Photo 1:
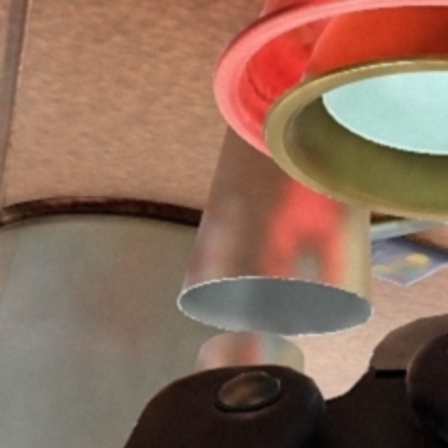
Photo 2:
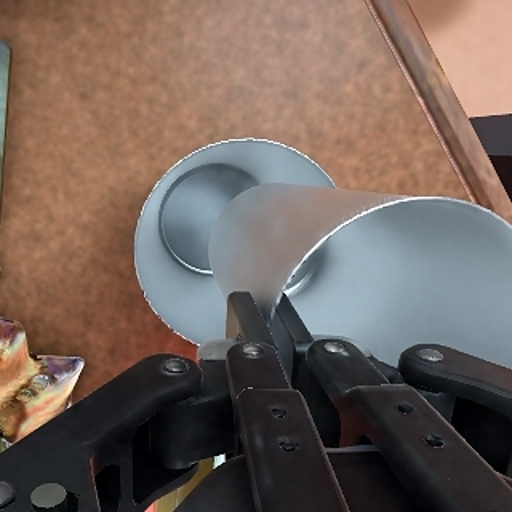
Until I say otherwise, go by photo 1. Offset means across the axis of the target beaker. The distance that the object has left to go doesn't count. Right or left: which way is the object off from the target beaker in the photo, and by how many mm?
Left, 10.2 mm
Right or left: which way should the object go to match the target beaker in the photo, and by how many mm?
Right, 10.2 mm
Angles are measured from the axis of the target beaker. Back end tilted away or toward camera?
toward
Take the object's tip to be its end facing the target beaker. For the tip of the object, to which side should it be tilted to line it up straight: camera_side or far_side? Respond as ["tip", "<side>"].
["tip", "camera_side"]
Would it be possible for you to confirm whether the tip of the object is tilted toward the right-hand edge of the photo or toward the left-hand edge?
It is tilted toward the right-hand edge.
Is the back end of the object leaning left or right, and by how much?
Left, 2°
